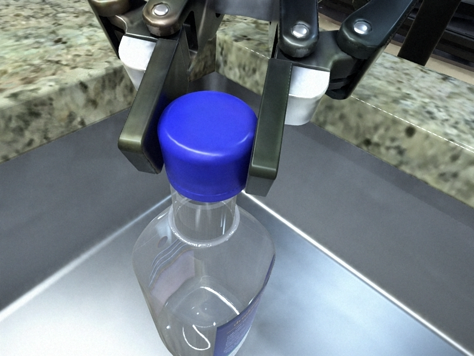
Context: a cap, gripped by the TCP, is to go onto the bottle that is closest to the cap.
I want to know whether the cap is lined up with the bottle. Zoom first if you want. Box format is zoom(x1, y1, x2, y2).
zoom(140, 80, 310, 250)
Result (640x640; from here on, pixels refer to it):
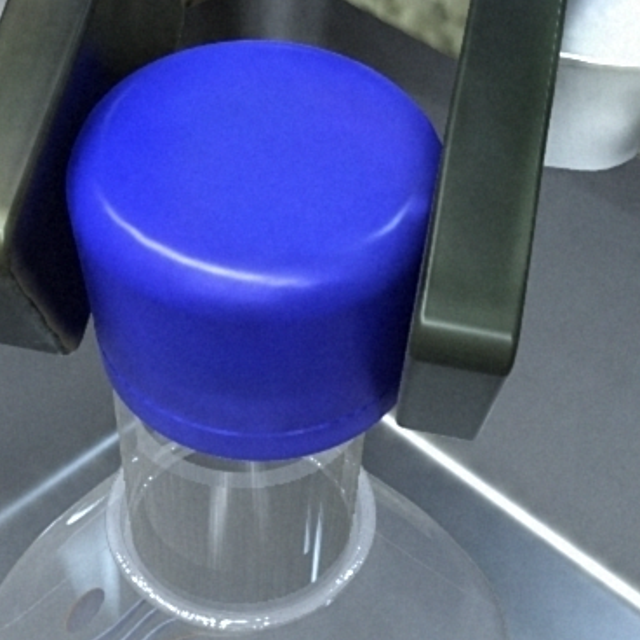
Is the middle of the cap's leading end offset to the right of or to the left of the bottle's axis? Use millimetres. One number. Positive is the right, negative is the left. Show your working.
Bottom at (262, 326), bottle at (243, 385)
Gap along the axis ≈ 8.9 mm
Pushed straight on, it lands at (260, 389)
Its miss has a component of 17.2 px to the right
Scale that way ≈ 10.13 px/mm
Offset = 17.2 / 10.13 = 1.7 mm
Answer: 1.7
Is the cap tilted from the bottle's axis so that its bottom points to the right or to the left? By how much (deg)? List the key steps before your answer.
Bottom at (262, 326)
20 mm back along its center line: (261, 163)
If it were straight, that would be at (269, 147)
The difference has a component of 8.1 px to the left
At about 12.73 px/mm, that's 8.1 / 12.73 = 0.6 mm
Its upper end leans asin(0.6 / 20) = 2° that way, so its bottom points to the right
Answer: Right, 2°
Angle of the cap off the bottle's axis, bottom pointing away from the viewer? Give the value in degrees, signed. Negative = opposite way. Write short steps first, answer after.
Bottom at (262, 326)
20 mm back along its center line: (261, 163)
If it were straight, that would be at (269, 147)
The difference has a component of 15.2 px toward the viewer
At about 7.66 px/mm, that's 15.2 / 7.66 = 2.0 mm
Its upper end leans asin(2.0 / 20) = 6° that way, so its bottom points away from the viewer
Answer: 6
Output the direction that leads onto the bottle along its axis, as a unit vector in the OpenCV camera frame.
[-0.10, 0.68, 0.73]
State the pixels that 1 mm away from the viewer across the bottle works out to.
7.5
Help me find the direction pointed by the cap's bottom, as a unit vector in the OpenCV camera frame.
[-0.07, 0.60, 0.80]
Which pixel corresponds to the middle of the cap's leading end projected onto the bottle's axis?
(244, 321)
